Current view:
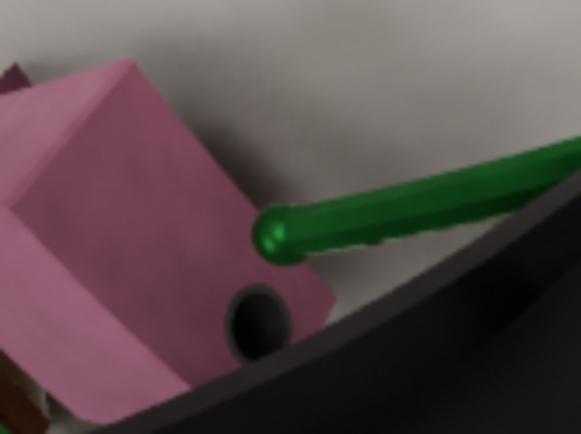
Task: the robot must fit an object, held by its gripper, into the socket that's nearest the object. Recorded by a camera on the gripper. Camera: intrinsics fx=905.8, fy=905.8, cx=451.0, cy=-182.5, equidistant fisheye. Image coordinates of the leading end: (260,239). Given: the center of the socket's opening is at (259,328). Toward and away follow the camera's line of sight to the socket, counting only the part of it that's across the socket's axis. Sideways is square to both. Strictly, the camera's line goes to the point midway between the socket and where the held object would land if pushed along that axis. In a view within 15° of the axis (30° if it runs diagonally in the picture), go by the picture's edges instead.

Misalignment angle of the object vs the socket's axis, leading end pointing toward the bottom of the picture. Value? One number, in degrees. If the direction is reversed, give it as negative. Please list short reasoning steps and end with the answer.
Leading end at (260,239)
20 mm back along its center line: (465,197)
If it were straight, that would be at (457,215)
The difference has a component of 18.6 px toward the top of the picture
At about 13.62 px/mm, that's 18.6 / 13.62 = 1.4 mm
Its back end leans asin(1.4 / 20) = 4° that way, so its leading end points toward the bottom of the picture
Answer: 4

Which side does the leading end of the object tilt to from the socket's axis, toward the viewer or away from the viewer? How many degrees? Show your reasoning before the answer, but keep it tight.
Leading end at (260,239)
20 mm back along its center line: (465,197)
If it were straight, that would be at (457,215)
The difference has a component of 11.1 px away from the viewer
At about 7.84 px/mm, that's 11.1 / 7.84 = 1.4 mm
Its back end leans asin(1.4 / 20) = 4° that way, so its leading end points toward the viewer
Answer: toward, 4°

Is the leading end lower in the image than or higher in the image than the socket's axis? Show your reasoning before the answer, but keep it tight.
Leading end at (260,239), socket at (259,328)
Gap along the axis ≈ 3.0 mm
Pushed straight in, it lands at (236,241)
Its miss has a component of 87.6 px toward the top of the picture
Scale that way ≈ 11.26 px/mm
Offset = 87.6 / 11.26 = 7.8 mm
Answer: higher
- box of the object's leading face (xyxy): [240, 212, 279, 267]
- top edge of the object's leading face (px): (256,211)
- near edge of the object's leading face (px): (240,239)
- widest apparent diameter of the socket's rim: 71 px
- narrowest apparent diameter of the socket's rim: 54 px
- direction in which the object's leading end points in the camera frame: [-0.85, 0.39, 0.37]
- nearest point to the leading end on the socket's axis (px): (284,328)
